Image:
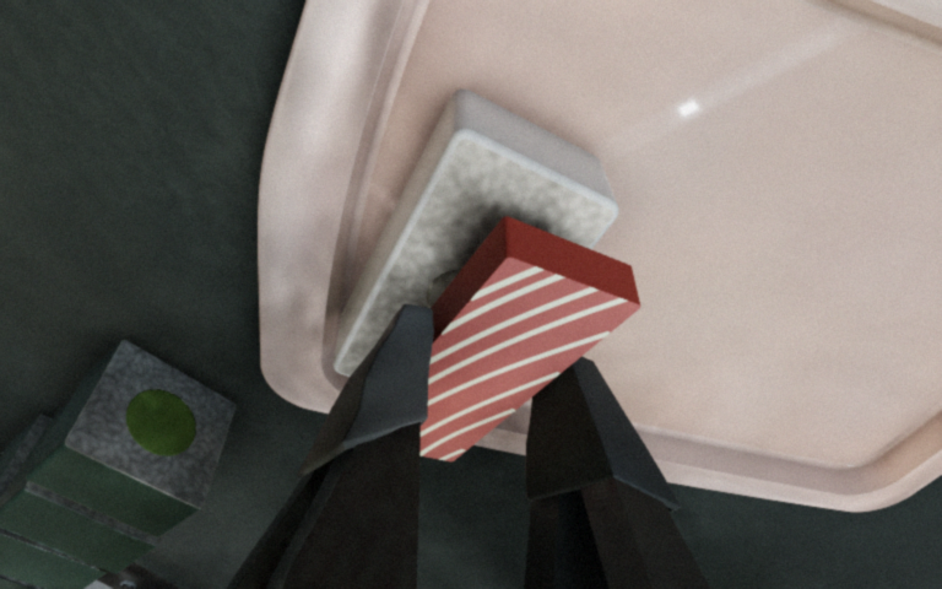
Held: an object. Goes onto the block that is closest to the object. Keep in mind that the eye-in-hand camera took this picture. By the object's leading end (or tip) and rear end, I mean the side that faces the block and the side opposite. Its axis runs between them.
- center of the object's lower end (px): [473, 345]
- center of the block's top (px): [461, 299]
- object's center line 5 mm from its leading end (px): [473, 365]
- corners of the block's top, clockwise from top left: [460, 132], [623, 211], [462, 418], [326, 373]
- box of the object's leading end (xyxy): [351, 214, 635, 428]
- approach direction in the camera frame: [-0.03, -0.63, 0.78]
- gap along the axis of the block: 11.5 mm
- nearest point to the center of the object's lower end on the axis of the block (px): [462, 334]
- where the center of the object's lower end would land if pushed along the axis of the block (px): [471, 309]
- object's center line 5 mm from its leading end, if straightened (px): [473, 362]
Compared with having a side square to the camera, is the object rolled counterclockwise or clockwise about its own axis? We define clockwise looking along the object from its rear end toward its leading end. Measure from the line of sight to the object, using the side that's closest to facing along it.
clockwise
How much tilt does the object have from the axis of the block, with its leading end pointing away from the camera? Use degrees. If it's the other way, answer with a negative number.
-13.3
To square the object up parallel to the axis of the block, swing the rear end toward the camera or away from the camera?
toward
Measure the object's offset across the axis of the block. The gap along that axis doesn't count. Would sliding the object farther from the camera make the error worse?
Yes
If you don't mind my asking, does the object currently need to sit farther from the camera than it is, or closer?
closer
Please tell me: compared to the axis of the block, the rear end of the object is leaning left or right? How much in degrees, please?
left, 0.7°
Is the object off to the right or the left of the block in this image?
The right
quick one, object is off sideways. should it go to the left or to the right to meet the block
to the left
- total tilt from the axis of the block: 13.3°
